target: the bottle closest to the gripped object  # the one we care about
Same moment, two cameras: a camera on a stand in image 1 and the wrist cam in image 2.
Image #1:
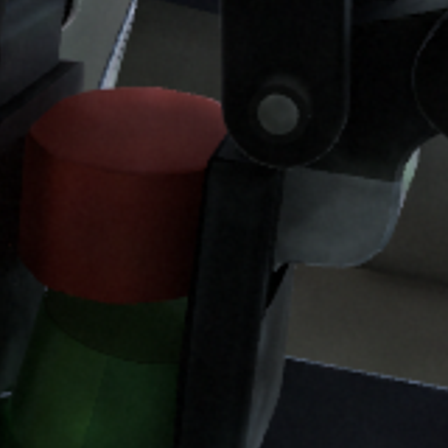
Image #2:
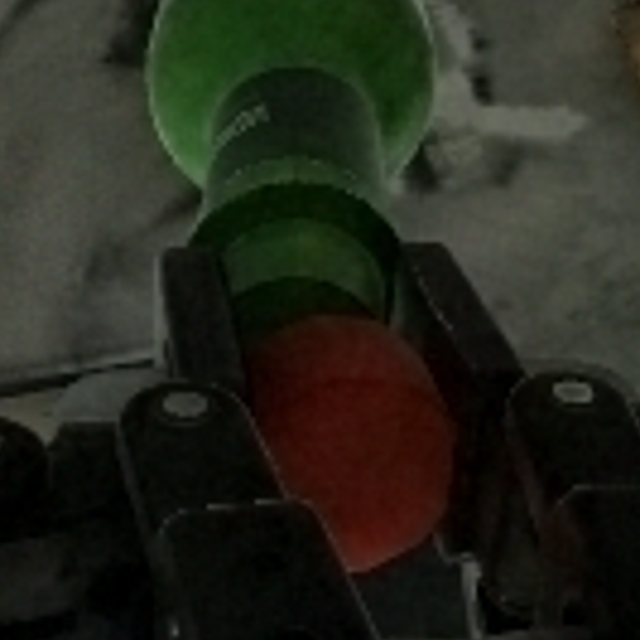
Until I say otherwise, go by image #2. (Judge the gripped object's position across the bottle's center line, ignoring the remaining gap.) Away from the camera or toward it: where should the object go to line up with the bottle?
Toward it
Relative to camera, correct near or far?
Near
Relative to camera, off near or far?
Far
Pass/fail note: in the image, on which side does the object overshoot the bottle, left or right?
Right
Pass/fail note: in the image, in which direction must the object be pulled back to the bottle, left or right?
Left
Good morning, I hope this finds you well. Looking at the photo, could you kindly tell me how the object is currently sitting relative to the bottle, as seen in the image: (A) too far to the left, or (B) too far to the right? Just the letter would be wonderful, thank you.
B
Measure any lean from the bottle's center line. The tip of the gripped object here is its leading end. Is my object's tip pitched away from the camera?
Yes.
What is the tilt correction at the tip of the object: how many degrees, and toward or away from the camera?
6.0° toward the camera
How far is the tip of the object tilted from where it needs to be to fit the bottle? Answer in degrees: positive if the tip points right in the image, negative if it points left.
-9.7°
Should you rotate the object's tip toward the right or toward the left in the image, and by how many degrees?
Toward the right, 9.7°
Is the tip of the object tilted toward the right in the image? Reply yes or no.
no
